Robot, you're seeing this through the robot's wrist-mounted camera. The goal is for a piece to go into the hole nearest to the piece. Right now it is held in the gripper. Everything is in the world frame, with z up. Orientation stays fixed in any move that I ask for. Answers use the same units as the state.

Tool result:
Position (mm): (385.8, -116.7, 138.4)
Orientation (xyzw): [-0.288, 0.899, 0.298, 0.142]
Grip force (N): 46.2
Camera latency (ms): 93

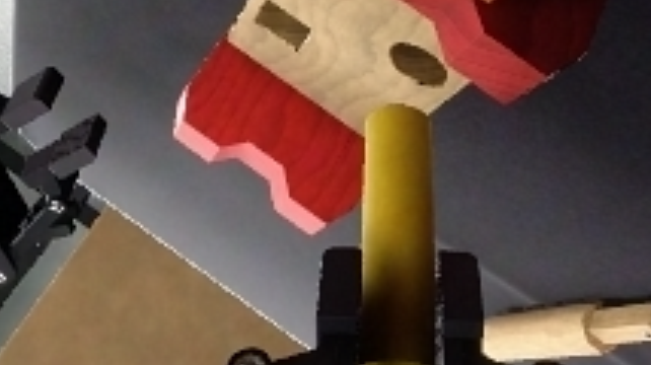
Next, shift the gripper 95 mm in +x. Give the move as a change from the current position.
(95.0, 0.0, 0.0)
